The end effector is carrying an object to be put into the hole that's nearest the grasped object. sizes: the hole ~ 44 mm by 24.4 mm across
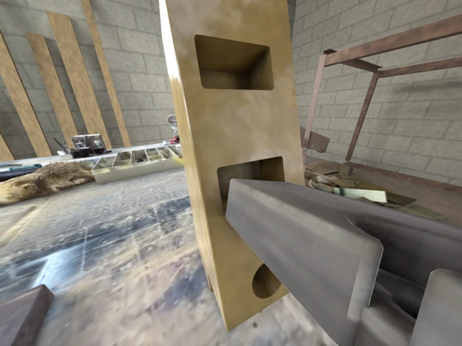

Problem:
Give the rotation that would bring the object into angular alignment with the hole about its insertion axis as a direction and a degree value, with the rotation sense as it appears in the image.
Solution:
anticlockwise 15.2 deg
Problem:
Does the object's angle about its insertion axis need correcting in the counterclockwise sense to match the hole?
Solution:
Yes.
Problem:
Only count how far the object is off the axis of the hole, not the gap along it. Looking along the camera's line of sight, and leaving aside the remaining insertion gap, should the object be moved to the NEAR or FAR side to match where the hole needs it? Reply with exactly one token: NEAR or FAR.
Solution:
NEAR
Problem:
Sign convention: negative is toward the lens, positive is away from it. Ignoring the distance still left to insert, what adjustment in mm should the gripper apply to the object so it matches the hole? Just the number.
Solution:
-4.2
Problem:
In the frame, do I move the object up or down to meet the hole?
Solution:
up
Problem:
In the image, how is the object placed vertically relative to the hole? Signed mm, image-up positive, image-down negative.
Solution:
-8.8 mm
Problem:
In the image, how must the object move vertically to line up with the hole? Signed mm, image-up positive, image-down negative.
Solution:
+8.8 mm
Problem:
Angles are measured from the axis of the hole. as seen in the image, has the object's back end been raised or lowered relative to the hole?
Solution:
it's been lowered.
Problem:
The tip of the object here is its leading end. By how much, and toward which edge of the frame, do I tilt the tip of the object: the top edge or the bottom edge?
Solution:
3.4° toward the bottom edge
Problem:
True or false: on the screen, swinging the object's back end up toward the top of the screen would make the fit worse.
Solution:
False
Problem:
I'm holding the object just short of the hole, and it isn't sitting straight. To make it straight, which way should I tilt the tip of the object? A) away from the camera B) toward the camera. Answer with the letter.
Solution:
A
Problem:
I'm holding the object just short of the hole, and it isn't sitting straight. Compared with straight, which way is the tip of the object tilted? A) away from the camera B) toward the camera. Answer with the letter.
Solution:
B
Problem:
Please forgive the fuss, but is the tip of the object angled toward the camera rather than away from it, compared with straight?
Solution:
Yes
